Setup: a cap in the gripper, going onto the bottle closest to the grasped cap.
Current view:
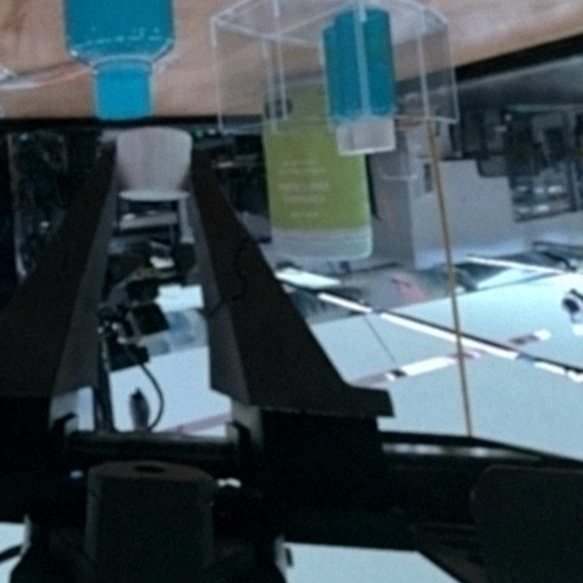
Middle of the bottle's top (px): (124, 114)
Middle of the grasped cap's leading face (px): (153, 138)
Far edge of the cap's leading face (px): (152, 146)
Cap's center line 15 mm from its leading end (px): (154, 184)
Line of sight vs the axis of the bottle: 81 deg
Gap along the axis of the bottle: 8.5 mm
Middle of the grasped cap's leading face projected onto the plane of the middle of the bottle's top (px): (152, 111)
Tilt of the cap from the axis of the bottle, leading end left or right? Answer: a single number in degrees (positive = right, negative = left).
4
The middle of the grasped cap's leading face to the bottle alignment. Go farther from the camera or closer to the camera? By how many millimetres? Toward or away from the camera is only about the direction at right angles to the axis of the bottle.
Hard to tell from this view: somewhere between 6.0 mm closer and 5.0 mm farther. I'd look again from closer, or from another side.
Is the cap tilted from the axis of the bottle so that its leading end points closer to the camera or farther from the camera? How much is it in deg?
Farther, 9 deg
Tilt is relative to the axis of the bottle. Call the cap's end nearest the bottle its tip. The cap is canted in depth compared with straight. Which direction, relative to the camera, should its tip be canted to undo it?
Toward the camera
